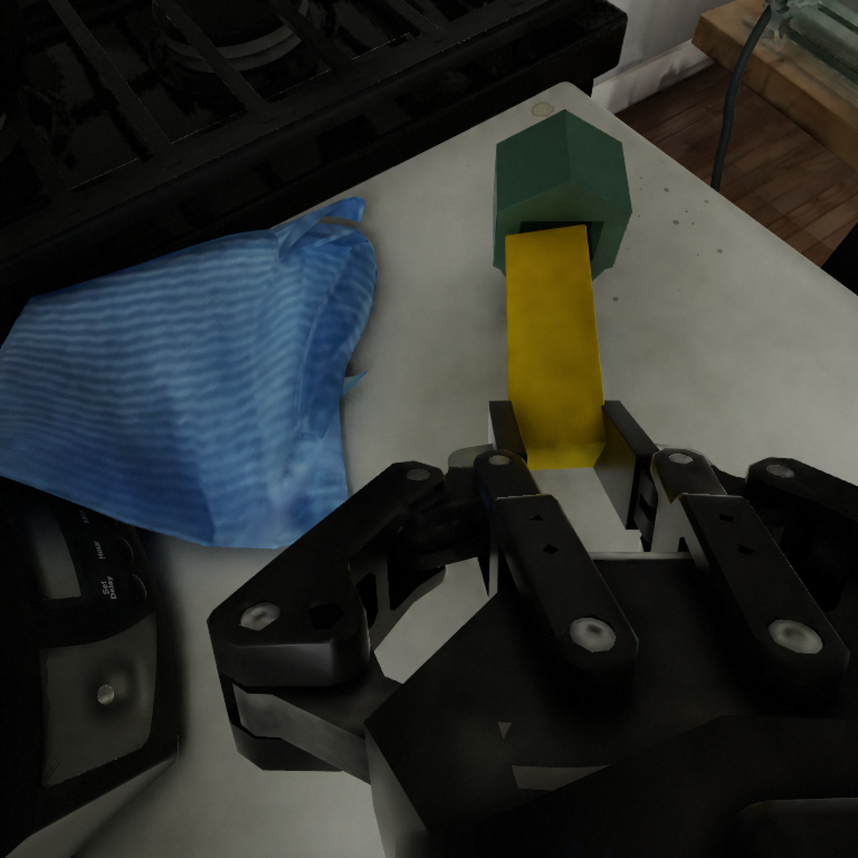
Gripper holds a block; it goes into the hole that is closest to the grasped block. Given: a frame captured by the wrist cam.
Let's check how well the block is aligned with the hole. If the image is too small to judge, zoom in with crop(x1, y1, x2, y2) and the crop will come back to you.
crop(410, 100, 760, 450)
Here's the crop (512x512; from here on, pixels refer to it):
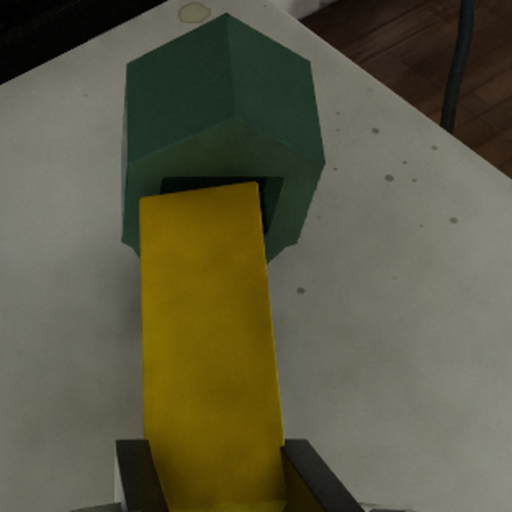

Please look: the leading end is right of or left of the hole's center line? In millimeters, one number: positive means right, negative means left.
-4.3

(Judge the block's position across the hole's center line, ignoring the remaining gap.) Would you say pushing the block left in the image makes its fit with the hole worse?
Yes

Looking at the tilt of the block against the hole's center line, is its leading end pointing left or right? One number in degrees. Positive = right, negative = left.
0

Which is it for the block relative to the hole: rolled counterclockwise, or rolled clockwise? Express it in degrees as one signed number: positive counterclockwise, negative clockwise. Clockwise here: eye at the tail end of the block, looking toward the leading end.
11

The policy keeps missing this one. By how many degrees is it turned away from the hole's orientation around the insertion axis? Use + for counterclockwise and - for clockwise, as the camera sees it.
11°

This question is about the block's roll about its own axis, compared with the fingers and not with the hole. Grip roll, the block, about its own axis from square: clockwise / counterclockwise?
Counterclockwise

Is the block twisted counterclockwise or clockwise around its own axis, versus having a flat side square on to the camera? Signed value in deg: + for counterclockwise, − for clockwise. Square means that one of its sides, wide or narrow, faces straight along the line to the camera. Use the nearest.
1
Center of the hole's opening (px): (216, 206)
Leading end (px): (199, 215)
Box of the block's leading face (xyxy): [138, 178, 257, 247]
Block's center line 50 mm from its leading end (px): (209, 386)
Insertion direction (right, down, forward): [0.05, -0.90, 0.44]
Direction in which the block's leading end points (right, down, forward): [0.05, -0.90, 0.44]
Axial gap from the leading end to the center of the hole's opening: 2.3 mm
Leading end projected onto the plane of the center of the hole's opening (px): (198, 208)
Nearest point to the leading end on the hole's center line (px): (217, 213)
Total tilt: 0 degrees
